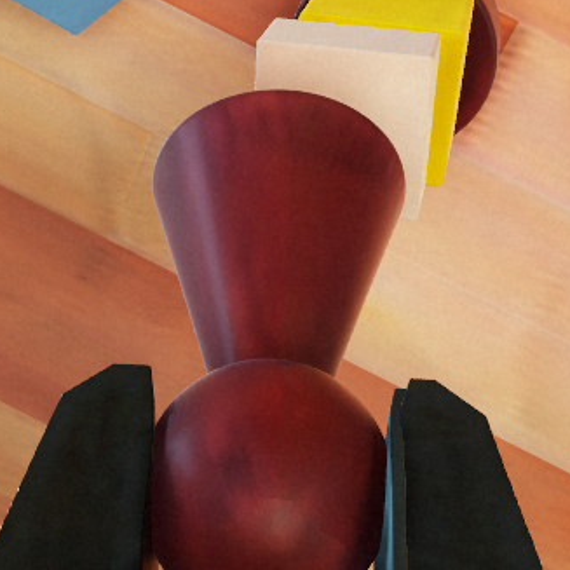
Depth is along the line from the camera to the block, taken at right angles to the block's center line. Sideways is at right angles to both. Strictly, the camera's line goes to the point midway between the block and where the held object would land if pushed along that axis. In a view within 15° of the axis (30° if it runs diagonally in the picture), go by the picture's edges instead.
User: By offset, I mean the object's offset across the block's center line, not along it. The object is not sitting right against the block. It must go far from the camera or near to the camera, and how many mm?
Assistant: Near to the camera, by 7.5 mm.
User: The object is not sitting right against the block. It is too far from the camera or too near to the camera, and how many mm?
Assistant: Too far from the camera, by 7.5 mm.
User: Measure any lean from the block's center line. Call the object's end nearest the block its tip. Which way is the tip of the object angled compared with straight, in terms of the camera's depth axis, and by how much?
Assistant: Toward the camera, 15°
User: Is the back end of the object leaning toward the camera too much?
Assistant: No
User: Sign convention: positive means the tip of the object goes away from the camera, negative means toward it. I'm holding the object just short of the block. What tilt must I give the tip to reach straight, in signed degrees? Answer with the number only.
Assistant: 15
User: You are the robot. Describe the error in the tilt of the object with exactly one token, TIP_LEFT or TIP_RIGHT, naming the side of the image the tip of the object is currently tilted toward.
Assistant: TIP_LEFT
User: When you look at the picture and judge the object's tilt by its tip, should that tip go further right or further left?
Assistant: The tip should go further right.
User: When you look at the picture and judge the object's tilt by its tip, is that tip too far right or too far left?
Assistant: The tip is too far left.
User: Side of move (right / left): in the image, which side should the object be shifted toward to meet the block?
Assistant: Right
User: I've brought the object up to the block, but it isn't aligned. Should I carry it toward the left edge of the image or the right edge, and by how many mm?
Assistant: The right edge, 4.8 mm
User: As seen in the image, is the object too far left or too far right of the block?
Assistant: Too far left
